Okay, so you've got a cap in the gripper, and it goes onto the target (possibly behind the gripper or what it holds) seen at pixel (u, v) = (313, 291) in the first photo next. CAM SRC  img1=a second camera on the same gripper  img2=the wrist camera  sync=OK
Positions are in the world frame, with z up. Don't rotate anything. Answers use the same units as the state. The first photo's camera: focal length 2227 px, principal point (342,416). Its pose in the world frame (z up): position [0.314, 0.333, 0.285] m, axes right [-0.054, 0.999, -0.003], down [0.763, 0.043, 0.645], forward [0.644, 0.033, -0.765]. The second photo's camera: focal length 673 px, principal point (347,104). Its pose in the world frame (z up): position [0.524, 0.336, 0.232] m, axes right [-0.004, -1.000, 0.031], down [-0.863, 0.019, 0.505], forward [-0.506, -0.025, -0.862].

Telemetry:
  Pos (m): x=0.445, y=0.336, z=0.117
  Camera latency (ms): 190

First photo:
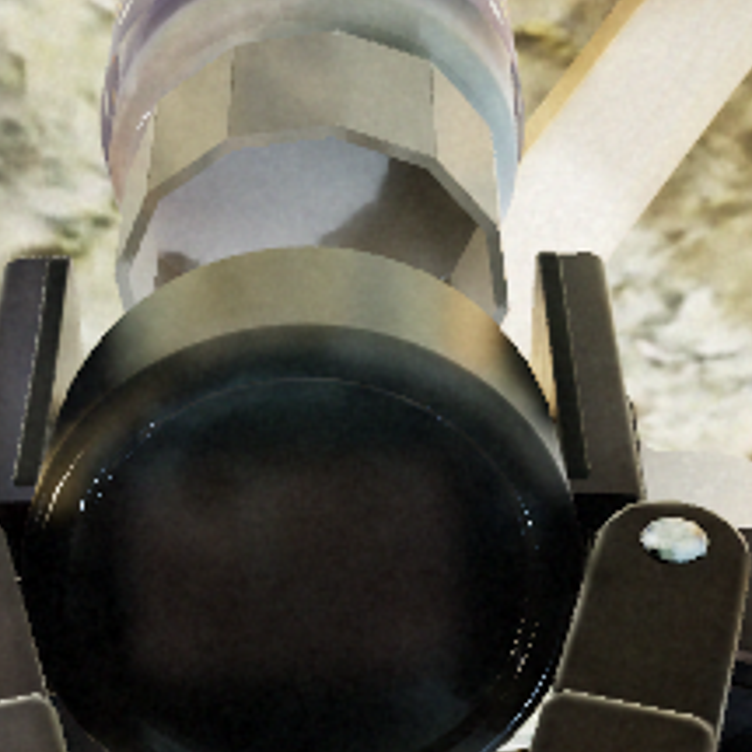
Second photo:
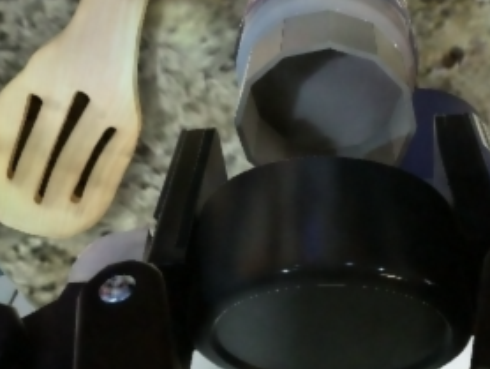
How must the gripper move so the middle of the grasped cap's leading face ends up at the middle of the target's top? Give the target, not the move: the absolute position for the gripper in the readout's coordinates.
x=0.447, y=0.336, z=0.086
